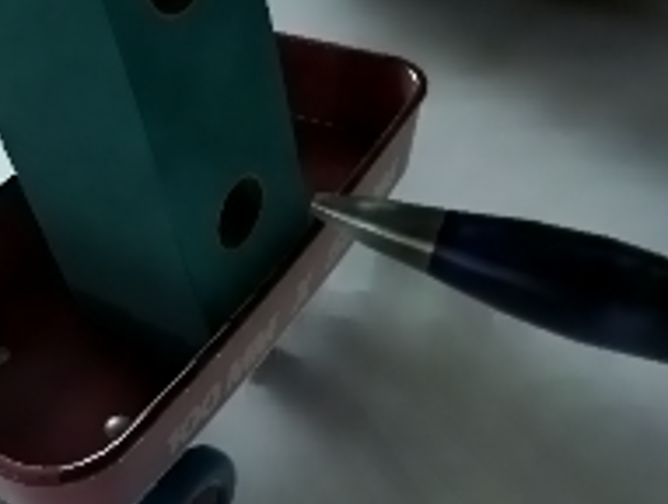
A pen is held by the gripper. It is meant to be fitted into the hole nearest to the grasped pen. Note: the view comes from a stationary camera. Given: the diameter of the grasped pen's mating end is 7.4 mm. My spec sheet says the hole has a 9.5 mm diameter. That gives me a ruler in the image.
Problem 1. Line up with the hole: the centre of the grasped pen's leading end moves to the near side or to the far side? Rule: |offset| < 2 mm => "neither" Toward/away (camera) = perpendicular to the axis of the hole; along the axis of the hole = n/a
Far side
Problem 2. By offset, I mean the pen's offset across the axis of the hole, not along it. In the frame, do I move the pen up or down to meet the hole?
down
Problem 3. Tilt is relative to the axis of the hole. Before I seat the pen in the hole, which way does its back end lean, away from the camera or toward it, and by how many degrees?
Away from the camera, by 11 degrees.
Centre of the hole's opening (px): [240, 213]
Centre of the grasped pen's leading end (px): [314, 203]
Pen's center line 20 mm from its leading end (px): [481, 255]
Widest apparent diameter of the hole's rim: 77 px
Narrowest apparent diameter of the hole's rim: 37 px
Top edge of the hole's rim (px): [253, 176]
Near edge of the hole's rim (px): [222, 207]
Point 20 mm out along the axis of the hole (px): [385, 263]
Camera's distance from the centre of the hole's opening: 10.7 cm
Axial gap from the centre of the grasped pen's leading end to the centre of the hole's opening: 10.7 mm
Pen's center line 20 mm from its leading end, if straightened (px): [476, 254]
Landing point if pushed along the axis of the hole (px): [237, 178]
